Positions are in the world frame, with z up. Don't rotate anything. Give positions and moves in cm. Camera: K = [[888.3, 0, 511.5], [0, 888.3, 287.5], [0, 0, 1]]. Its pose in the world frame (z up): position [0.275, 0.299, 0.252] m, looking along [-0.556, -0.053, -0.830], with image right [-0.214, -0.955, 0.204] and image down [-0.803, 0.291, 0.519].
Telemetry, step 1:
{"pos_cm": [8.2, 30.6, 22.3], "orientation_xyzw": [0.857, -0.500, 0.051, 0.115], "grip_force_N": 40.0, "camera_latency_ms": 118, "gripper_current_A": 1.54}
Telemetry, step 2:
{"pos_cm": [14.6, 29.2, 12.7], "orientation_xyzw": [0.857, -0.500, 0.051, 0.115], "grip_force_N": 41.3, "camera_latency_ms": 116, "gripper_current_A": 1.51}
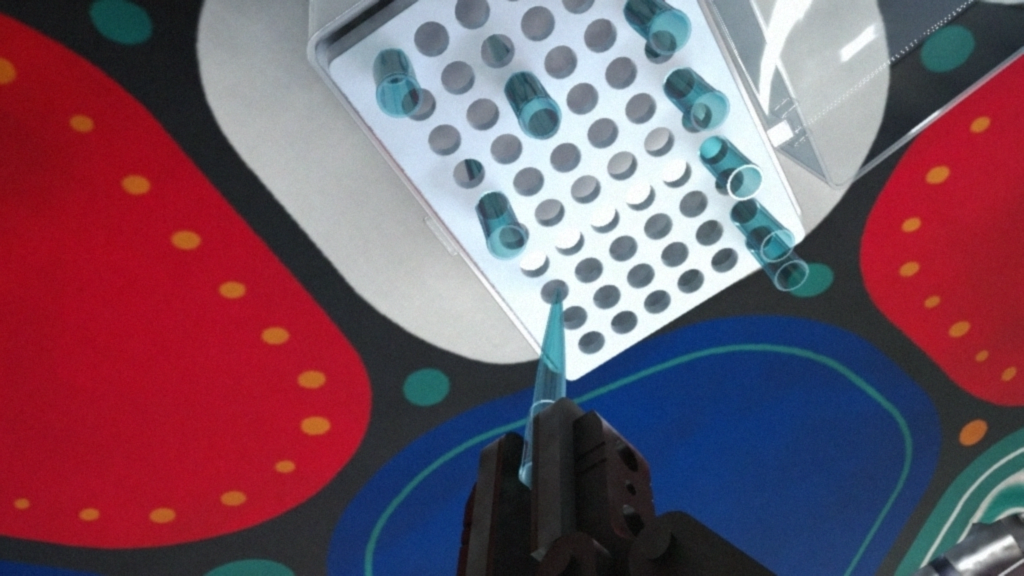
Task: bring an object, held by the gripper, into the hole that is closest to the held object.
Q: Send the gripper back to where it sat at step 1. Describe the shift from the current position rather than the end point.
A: [-6.4, 1.4, 9.6]
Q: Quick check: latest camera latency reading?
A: 116 ms
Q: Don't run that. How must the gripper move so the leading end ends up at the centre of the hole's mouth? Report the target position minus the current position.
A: [-0.1, 0.1, -0.1]
